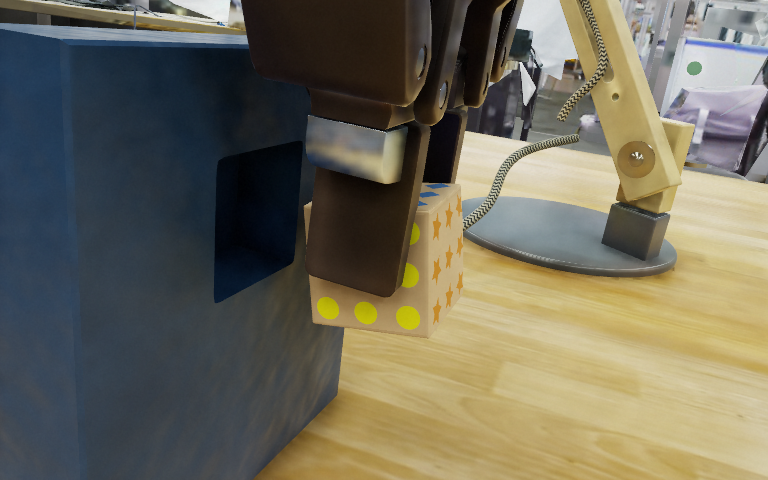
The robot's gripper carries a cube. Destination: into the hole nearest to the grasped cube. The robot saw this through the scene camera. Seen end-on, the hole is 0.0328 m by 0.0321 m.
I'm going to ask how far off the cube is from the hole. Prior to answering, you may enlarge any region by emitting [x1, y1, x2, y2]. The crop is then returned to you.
[140, 40, 480, 380]
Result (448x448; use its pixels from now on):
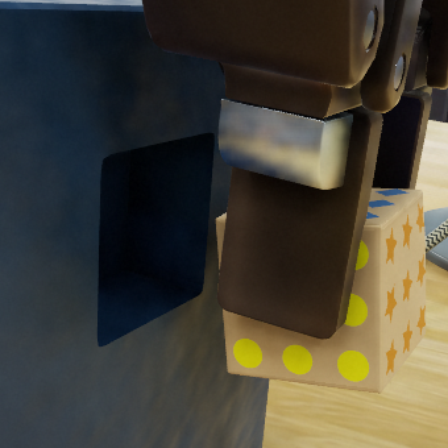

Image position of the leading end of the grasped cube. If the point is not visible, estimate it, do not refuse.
[253, 273]

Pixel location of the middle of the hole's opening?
[159, 234]

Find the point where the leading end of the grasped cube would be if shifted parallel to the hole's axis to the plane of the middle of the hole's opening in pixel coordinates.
[213, 262]

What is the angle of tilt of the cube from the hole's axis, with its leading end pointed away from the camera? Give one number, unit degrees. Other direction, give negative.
+1

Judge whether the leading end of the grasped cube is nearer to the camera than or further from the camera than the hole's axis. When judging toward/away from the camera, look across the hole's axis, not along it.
Further

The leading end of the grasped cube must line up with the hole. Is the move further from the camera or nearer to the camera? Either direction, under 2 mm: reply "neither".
Nearer

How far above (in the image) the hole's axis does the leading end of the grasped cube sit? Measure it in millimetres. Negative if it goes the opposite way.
-2.5

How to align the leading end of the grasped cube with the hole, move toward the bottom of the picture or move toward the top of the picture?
Up

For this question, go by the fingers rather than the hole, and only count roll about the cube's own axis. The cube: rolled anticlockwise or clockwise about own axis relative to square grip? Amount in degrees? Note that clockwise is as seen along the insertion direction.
0 degrees

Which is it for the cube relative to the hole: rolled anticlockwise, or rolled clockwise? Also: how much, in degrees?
Anticlockwise, 1 degree

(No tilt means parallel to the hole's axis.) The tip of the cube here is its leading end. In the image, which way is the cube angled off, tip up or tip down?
Tip down

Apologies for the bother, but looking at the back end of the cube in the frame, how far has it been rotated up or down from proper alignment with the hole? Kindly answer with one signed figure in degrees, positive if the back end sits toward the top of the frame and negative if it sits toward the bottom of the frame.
+9°
